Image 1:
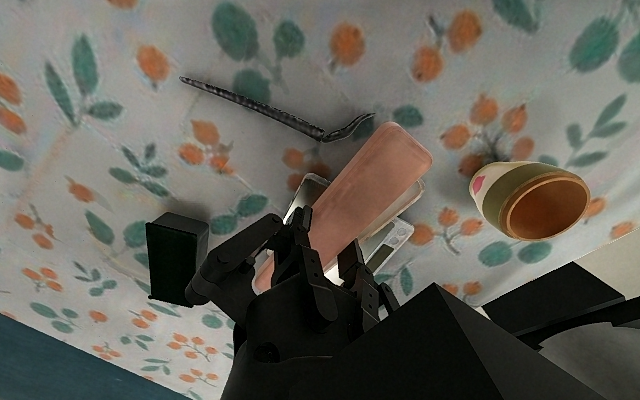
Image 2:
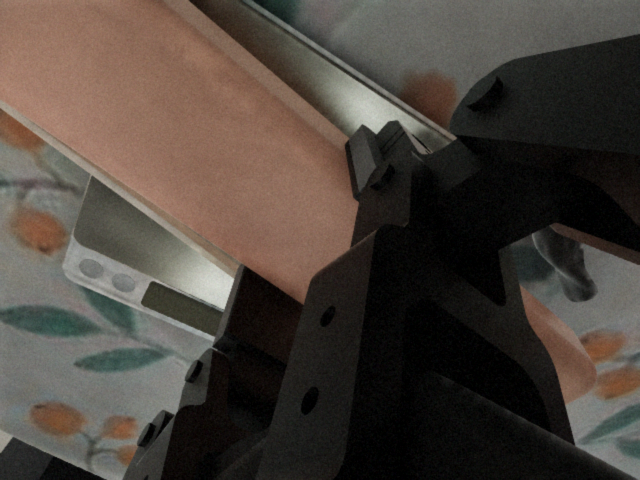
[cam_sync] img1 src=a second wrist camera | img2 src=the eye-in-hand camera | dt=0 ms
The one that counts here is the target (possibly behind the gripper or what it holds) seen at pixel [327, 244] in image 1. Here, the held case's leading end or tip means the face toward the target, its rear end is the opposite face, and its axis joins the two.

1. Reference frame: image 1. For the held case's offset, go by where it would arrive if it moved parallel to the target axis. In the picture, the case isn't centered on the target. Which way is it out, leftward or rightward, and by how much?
Leftward, 1 mm

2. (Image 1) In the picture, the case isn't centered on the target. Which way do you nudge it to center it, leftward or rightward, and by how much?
Rightward, 1 mm

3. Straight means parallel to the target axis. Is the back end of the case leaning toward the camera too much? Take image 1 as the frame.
No

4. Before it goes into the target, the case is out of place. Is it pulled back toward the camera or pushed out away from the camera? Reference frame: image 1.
Pulled back

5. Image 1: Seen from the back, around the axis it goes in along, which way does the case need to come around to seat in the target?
Clockwise

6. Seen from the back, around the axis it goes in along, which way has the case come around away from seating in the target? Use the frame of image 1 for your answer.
Counterclockwise

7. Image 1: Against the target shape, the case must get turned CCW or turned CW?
CW
